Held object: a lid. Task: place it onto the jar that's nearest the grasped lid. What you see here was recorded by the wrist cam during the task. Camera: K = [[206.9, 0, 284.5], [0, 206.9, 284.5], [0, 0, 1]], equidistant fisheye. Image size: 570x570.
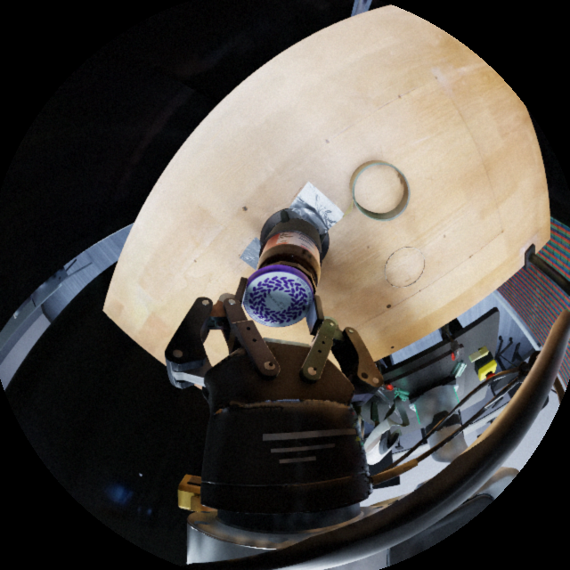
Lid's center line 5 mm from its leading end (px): [278, 299]
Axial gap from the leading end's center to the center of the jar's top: 8.0 mm
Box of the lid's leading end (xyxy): [242, 264, 313, 322]
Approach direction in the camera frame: [0.11, -0.55, 0.83]
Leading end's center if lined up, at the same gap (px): [283, 296]
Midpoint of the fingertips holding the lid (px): [278, 290]
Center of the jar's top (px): [284, 291]
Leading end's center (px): [278, 296]

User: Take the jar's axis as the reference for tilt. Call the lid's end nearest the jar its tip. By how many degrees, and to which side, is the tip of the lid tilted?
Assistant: 8° to the left
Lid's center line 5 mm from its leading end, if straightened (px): [277, 299]
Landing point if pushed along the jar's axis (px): [279, 291]

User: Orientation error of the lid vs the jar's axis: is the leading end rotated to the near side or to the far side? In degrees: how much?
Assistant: 2 deg to the far side
